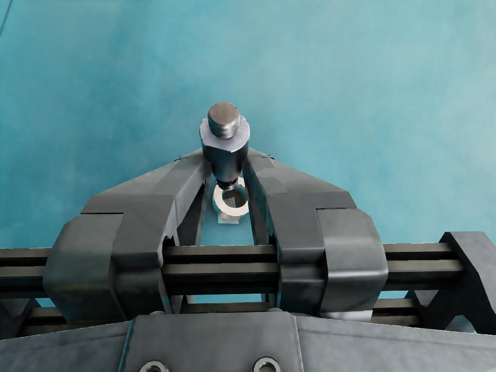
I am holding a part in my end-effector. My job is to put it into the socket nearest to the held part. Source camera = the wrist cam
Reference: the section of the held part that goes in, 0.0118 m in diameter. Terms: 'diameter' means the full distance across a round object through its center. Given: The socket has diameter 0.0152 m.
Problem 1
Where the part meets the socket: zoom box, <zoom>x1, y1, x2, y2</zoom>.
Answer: <zoom>190, 120, 290, 220</zoom>
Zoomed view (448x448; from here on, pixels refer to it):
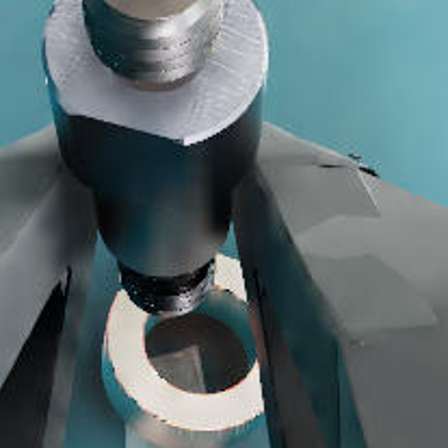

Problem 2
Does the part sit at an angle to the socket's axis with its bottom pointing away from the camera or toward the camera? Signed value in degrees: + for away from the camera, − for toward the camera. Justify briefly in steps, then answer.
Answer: Bottom at x=168, y=277
50 mm back along its center line: x=157, y=75
If it were straight, that would be at x=224, y=58
The difference has a component of 33.5 px toward the camera
At about 9.33 px/mm, that's 33.5 / 9.33 = 3.6 mm
Its top leans asin(3.6 / 50) = 4° that way, so its bottom points away from the camera
=> 4

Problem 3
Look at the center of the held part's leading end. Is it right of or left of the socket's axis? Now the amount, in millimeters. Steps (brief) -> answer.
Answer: Bottom at x=168, y=277, socket at x=202, y=338
Gap along the axis ≈ 11.1 mm
Pushed straight in, it lands at x=159, y=312
Its miss has a component of 47.9 px left
Scale that way ≈ 7.67 px/mm
Offset = 47.9 / 7.67 = 6.2 mm
=> 6.2 mm left

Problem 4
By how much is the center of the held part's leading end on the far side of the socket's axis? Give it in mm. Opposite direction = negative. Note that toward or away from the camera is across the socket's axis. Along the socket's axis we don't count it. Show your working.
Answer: Bottom at x=168, y=277, socket at x=202, y=338
Gap along the axis ≈ 11.1 mm
Pushed straight in, it lands at x=159, y=312
Its miss has a component of 12.9 px away from the camera
Scale that way ≈ 7.09 px/mm
Offset = 12.9 / 7.09 = 1.8 mm
=> 1.8

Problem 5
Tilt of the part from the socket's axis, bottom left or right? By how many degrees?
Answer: 6° right

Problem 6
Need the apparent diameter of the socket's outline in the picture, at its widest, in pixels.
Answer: 117

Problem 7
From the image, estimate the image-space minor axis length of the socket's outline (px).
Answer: 108

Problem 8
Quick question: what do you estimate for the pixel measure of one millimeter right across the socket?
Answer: 7.7

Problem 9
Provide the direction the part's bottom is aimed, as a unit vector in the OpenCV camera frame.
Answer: [-0.04, 0.35, 0.93]

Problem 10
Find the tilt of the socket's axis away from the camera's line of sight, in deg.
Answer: 23
